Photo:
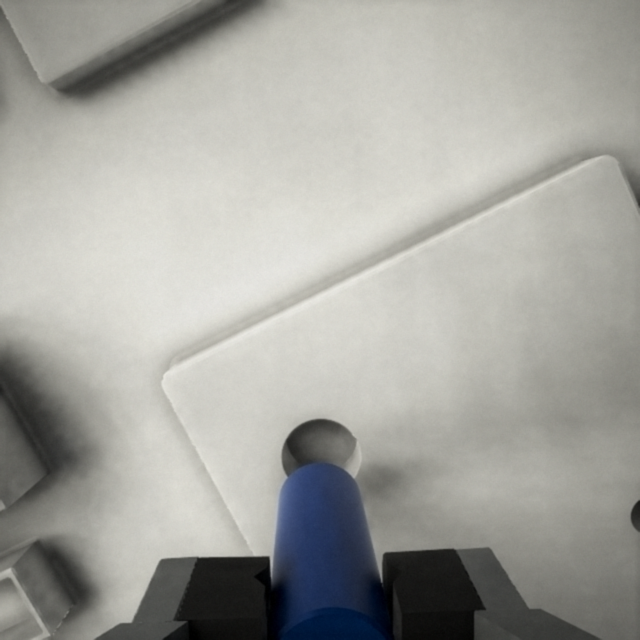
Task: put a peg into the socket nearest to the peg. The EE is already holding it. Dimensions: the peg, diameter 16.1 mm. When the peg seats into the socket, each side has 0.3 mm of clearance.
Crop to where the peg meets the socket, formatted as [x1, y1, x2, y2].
[170, 280, 530, 640]
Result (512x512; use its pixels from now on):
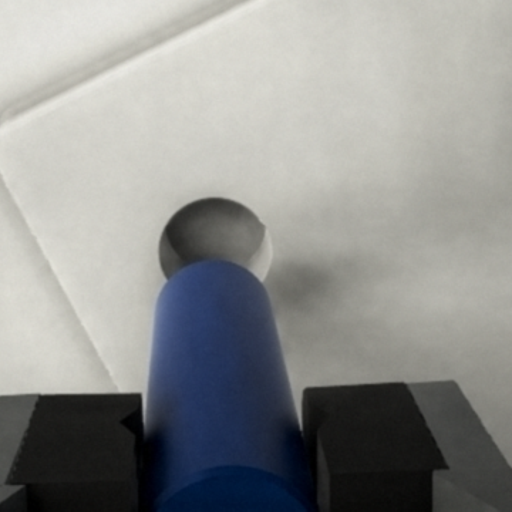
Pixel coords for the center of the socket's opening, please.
(215,252)
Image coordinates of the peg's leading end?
(213,315)
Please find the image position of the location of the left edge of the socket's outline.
(159,251)
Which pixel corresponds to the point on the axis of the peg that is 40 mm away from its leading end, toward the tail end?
(226,493)
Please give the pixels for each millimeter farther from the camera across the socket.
6.4
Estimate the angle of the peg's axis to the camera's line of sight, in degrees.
23 deg
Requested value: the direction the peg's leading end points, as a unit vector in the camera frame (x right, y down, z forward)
[-0.03, -0.12, 0.99]
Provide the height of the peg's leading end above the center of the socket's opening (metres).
0.0137 m
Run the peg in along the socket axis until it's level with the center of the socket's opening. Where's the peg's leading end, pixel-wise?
(214,277)
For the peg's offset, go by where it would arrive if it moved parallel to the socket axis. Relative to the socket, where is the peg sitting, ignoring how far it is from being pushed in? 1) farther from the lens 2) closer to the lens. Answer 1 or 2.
1
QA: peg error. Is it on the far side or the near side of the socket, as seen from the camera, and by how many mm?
Far side, 3.9 mm
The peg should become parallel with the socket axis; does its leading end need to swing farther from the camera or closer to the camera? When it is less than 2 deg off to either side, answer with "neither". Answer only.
neither
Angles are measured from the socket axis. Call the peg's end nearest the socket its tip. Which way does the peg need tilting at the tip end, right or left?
Right
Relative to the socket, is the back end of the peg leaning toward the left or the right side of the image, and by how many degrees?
Toward the right side, 2 degrees
